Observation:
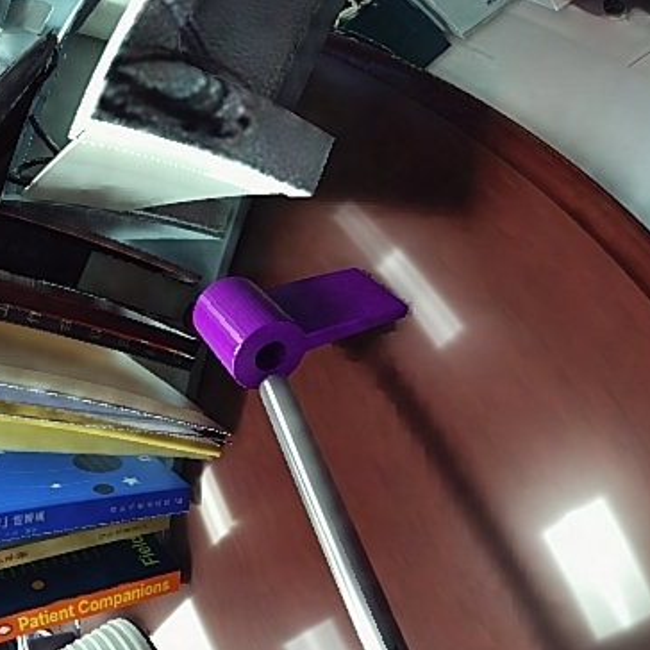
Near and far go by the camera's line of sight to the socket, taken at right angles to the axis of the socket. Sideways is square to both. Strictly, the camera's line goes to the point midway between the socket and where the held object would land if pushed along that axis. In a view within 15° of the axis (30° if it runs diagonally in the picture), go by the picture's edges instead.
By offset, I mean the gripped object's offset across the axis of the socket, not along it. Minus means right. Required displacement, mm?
-5 mm
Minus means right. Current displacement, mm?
5 mm
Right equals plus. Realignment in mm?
5 mm
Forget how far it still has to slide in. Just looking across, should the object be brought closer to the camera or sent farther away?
closer
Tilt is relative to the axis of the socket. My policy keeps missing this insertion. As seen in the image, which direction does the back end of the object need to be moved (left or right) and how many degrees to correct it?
Right, 13 degrees
